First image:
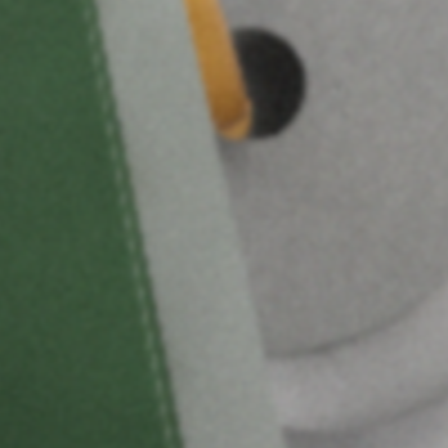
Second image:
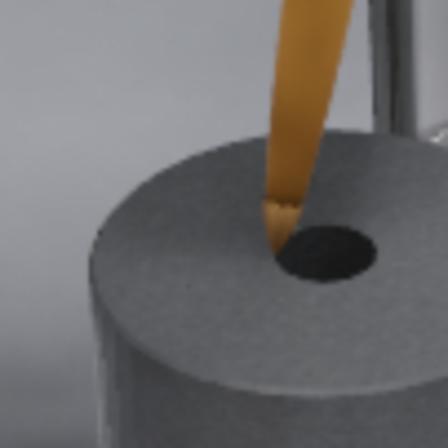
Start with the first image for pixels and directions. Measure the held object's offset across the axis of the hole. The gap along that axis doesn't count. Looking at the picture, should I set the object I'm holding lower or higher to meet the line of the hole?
higher

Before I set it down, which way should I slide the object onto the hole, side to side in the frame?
Right

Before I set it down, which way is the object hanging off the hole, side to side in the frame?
Left

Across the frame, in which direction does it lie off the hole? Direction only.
left

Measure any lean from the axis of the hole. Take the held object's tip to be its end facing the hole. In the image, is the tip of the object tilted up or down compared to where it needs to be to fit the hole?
down

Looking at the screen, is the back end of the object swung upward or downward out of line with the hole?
upward
